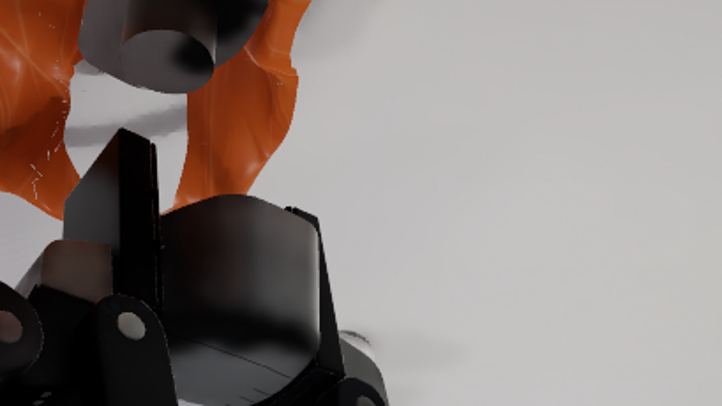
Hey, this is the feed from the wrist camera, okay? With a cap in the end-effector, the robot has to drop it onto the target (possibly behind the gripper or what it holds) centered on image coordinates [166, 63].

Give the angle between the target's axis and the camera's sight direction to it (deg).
49 degrees

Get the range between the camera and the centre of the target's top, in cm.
18.4 cm

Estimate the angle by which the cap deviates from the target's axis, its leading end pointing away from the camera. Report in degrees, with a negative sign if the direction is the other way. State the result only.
2

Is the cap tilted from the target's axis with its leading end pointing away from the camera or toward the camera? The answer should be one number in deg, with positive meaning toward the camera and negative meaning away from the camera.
-2

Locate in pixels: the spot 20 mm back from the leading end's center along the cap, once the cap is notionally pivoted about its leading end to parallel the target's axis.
(194, 370)

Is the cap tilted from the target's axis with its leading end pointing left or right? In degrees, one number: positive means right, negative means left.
-1

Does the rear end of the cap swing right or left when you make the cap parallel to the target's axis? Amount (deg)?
Left, 1 degree

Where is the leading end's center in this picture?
(202, 265)

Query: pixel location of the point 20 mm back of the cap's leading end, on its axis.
(196, 369)

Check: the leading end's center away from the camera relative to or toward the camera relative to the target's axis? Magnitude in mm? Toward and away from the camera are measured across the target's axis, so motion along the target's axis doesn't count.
Away, 6.1 mm

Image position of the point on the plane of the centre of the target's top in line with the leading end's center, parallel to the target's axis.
(216, 90)

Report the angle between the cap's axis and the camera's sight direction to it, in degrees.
59 degrees

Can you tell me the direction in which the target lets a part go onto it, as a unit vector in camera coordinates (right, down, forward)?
[0.05, -0.87, 0.49]

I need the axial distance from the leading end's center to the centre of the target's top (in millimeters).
39.5 mm
